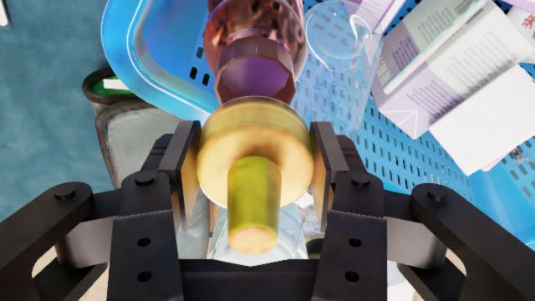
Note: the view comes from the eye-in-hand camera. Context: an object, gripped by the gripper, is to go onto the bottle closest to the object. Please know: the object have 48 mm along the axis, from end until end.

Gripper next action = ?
Swing the object's rear end 3° away from the camera, pivoting on its leading end. Shift the object 2.5 mm toward the camera. Then guide it straight on.
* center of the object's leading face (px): (255, 139)
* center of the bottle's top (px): (254, 89)
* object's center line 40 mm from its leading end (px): (253, 221)
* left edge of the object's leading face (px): (201, 138)
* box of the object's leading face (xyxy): [202, 93, 308, 178]
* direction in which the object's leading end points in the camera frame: [-0.01, -0.64, 0.77]

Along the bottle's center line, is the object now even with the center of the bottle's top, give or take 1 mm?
no
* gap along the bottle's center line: 29.6 mm
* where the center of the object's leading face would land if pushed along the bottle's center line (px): (255, 94)
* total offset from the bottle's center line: 2.5 mm
